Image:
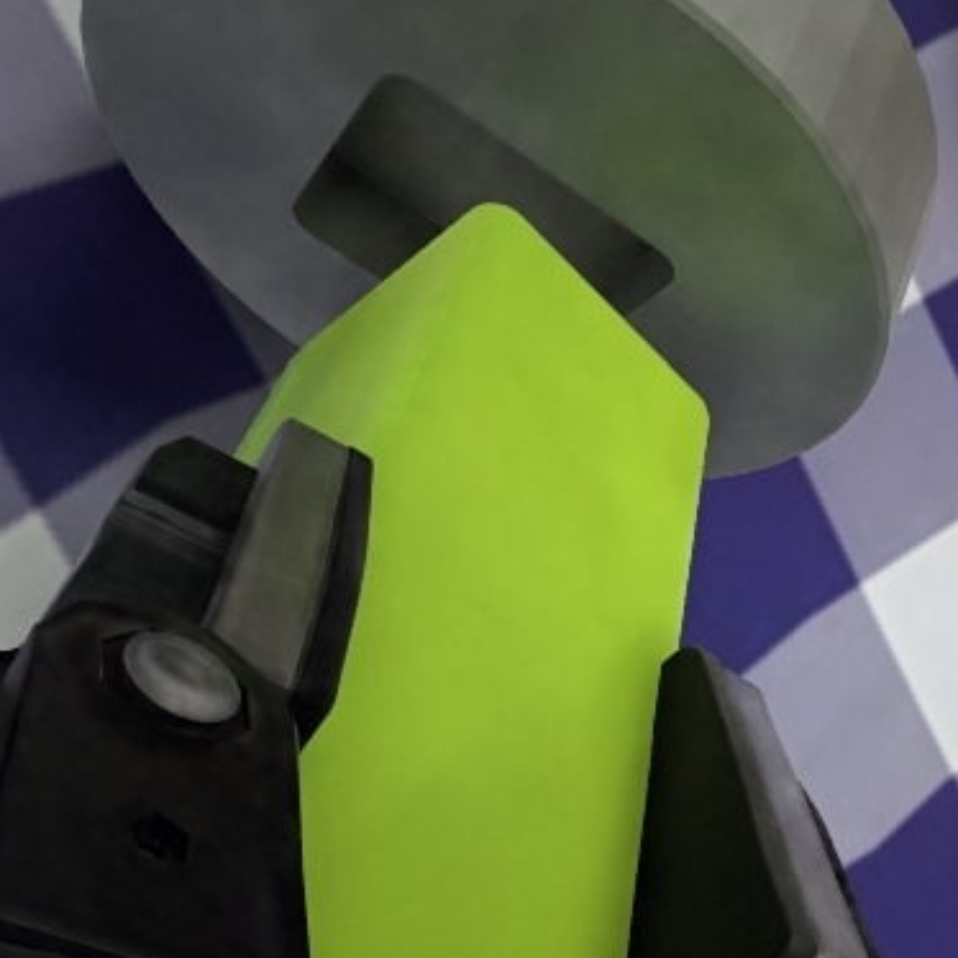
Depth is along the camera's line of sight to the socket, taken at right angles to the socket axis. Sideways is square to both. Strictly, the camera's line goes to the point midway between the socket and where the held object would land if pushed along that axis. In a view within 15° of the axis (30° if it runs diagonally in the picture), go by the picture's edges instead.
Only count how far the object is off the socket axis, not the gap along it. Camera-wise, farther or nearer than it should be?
Farther
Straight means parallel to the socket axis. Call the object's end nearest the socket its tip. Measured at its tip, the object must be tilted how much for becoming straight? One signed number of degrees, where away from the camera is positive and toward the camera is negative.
-25°
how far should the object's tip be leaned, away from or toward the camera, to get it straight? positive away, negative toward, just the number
-25°
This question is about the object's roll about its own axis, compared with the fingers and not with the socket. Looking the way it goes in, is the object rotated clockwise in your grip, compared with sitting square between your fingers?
Yes
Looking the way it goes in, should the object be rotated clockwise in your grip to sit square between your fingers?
No
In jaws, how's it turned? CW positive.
+13°
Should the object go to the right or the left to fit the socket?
It should go to the left.
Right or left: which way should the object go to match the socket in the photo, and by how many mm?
Left, 9 mm
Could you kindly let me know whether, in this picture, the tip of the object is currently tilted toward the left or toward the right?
The tip is tilted toward the left.
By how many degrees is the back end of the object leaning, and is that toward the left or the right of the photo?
3°, toward the right.
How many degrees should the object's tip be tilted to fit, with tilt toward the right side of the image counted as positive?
3°
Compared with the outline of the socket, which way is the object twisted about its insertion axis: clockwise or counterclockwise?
It's twisted clockwise.
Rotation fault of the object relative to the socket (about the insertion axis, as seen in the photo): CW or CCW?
CW
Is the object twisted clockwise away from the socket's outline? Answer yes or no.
Yes
